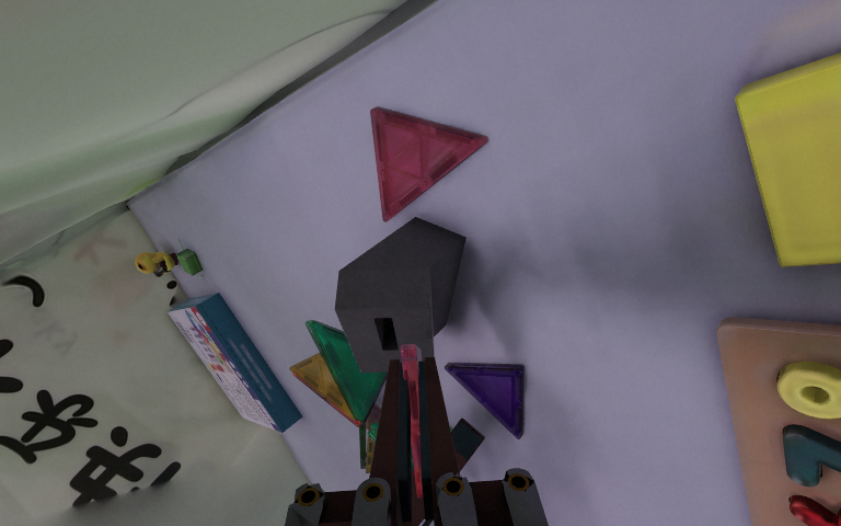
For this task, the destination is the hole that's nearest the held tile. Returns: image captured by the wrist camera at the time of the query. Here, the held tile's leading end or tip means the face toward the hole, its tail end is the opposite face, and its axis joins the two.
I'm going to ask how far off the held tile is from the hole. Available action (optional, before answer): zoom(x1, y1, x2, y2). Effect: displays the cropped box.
zoom(290, 240, 540, 490)
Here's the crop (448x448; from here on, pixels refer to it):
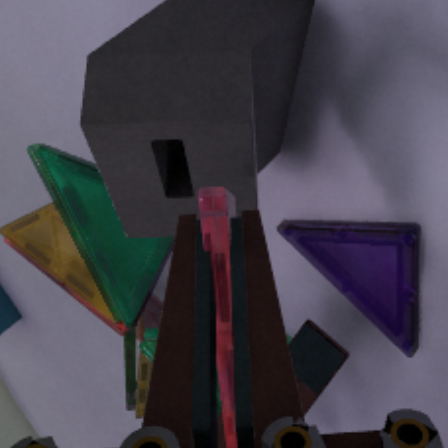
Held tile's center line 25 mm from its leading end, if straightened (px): (225, 280)
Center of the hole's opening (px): (173, 170)
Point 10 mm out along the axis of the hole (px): (172, 201)
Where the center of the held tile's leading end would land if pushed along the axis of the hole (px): (224, 167)
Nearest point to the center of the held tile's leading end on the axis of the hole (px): (172, 200)
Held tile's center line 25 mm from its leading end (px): (225, 261)
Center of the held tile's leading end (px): (224, 197)
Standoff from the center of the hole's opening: 9.8 mm
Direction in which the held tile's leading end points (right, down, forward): [-0.02, -0.54, 0.84]
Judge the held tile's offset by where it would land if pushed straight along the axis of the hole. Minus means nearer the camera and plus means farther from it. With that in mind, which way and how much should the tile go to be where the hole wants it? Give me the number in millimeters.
+2.9 mm
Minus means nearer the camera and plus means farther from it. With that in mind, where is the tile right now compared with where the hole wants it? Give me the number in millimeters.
-2.9 mm
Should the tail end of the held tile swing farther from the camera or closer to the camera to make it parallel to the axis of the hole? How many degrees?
23 degrees farther
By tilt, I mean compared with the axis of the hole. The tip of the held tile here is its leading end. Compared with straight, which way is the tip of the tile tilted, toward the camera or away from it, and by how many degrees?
Away from the camera, 23°
